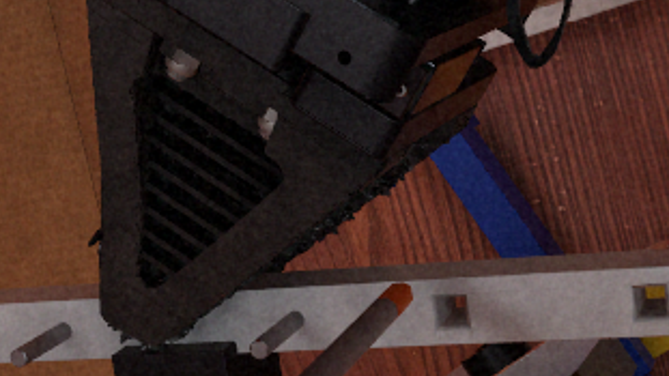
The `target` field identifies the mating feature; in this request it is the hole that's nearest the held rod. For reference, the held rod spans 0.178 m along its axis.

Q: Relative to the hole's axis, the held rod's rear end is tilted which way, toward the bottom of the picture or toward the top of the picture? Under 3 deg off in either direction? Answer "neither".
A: neither
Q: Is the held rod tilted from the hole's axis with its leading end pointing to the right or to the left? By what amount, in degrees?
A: Left, 1.0 deg
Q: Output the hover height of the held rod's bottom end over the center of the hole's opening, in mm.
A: 14.6 mm
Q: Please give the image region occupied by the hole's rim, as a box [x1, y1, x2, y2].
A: [433, 296, 468, 328]
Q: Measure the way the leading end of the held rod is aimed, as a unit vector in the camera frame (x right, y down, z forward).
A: [0.30, -0.19, 0.93]
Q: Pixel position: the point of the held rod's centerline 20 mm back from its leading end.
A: (374, 321)
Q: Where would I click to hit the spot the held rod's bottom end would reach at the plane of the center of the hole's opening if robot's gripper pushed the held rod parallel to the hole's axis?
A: (426, 270)
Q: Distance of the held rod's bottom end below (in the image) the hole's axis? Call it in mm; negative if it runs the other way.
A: -8.2
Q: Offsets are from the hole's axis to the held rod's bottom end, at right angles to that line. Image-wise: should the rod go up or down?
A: Down
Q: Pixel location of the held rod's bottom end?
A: (405, 289)
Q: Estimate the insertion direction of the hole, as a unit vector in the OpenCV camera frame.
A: [0.32, -0.16, 0.93]
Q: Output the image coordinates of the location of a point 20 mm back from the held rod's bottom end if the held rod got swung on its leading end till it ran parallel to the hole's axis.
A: (373, 318)
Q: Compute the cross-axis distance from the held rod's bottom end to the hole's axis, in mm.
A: 9.7 mm
